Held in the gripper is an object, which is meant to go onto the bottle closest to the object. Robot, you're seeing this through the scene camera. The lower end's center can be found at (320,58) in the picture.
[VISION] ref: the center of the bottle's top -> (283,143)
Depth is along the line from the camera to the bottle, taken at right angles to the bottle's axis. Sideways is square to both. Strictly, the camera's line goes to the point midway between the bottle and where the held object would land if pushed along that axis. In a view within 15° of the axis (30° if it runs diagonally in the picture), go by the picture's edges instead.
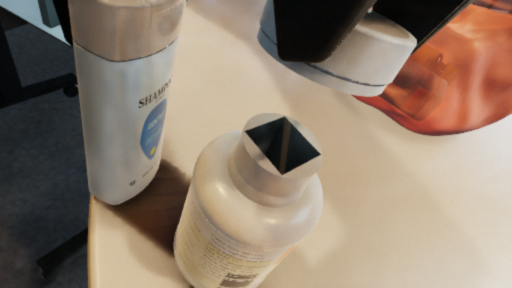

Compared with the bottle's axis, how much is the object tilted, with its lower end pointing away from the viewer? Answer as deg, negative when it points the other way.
-9.6
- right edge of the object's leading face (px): (383,88)
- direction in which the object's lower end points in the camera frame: [-0.33, 0.76, 0.57]
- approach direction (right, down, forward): [-0.31, 0.64, 0.70]
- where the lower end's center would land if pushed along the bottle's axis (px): (276,139)
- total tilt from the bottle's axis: 10.0 deg
